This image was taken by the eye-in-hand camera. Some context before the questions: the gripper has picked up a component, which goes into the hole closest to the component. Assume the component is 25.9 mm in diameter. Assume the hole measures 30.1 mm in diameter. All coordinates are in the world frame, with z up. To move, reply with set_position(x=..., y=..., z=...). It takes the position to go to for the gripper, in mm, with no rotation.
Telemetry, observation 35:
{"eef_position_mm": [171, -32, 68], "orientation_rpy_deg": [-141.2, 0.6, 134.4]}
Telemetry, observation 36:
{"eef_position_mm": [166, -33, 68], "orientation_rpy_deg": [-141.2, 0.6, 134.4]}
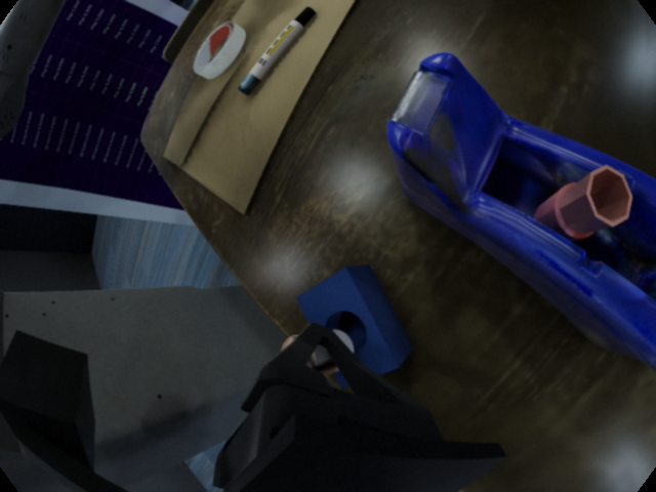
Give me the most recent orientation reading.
[-141.2, 0.6, 134.4]

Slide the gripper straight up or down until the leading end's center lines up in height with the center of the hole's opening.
set_position(x=166, y=-33, z=58)

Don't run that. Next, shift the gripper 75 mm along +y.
set_position(x=166, y=42, z=68)
